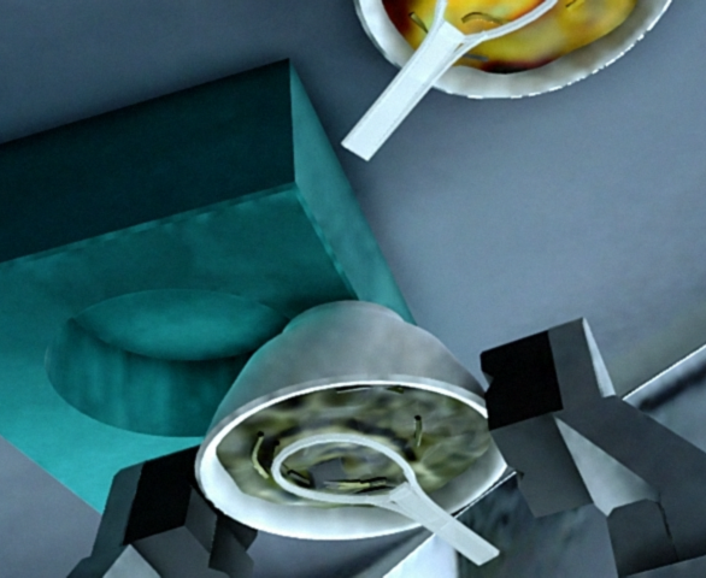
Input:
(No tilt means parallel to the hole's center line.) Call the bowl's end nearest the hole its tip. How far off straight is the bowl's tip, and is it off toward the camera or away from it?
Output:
2.0°, away from the camera
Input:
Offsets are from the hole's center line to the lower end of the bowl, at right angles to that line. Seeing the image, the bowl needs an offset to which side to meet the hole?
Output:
The left
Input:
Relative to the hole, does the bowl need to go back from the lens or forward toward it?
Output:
Back from the lens, 13.3 mm.
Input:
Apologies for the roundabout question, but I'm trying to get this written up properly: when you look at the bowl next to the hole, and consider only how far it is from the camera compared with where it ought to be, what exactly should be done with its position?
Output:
Move it farther from the camera
